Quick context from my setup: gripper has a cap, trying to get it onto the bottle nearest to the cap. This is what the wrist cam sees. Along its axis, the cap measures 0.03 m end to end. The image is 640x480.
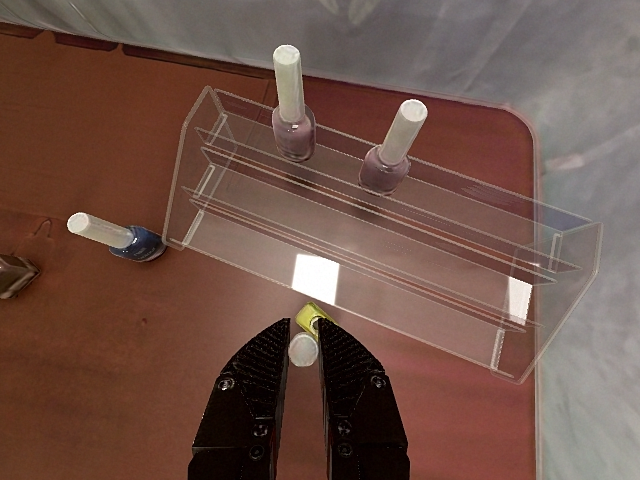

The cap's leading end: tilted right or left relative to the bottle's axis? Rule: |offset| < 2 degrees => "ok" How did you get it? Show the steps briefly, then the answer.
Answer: Leading end at (304, 345)
30 mm back along its center line: (303, 350)
If it were straight, that would be at (301, 353)
The difference has a component of 1.4 px right
At about 1.96 px/mm, that's 1.4 / 1.96 = 0.7 mm
Its tail end leans asin(0.7 / 30) = 1° that way, so its leading end points left
=> ok
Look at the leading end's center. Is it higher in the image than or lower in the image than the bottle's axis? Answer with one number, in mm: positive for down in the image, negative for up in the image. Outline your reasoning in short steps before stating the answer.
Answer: Leading end at (304, 345), bottle at (318, 326)
Gap along the axis ≈ 21.3 mm
Pushed straight on, it lands at (305, 341)
Its miss has a component of 15.0 px down in the image
Scale that way ≈ 1.51 px/mm
Offset = 15.0 / 1.51 = 9.9 mm
=> 9.9
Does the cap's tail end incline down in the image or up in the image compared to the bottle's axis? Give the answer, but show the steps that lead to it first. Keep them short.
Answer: Leading end at (304, 345)
30 mm back along its center line: (303, 350)
If it were straight, that would be at (301, 353)
The difference has a component of 3.2 px up in the image
At about 2.11 px/mm, that's 3.2 / 2.11 = 1.5 mm
Its tail end leans asin(1.5 / 30) = 3° that way, so its leading end points down in the image
=> Up
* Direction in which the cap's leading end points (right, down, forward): [-0.04, 0.30, 0.95]
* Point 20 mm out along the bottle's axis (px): (318, 328)
